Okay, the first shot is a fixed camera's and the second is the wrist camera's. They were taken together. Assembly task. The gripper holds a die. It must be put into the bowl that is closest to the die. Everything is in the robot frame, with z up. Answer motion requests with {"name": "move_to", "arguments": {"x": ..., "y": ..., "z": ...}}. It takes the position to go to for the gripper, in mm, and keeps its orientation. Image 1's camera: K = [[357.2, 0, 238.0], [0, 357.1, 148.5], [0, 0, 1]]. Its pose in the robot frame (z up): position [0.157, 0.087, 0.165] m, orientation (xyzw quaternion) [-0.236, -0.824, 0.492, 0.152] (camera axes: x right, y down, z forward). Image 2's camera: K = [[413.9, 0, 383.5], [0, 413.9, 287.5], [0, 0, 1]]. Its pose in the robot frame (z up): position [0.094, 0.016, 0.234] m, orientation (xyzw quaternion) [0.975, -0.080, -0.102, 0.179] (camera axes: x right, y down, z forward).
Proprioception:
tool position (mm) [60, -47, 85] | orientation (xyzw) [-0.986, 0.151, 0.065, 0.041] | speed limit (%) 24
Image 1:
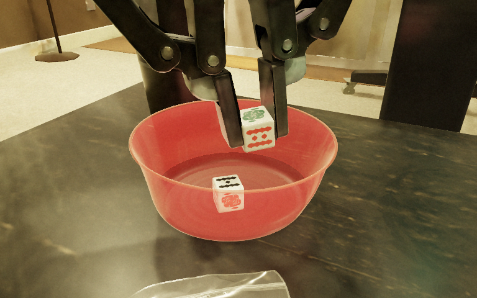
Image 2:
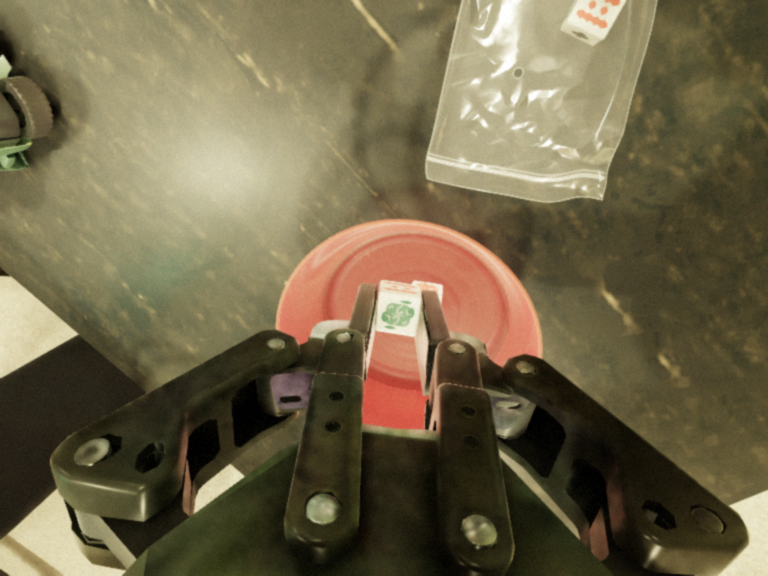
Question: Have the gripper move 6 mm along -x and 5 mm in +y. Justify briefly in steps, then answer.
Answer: Now at [60, -47, 85]
Move by [-6, 5, 0]
x: 60 - 6 = 54
y: -47 + 5 = -42
z: 85 + 0 = 85
So: {"name": "move_to", "arguments": {"x": 54, "y": -42, "z": 85}}
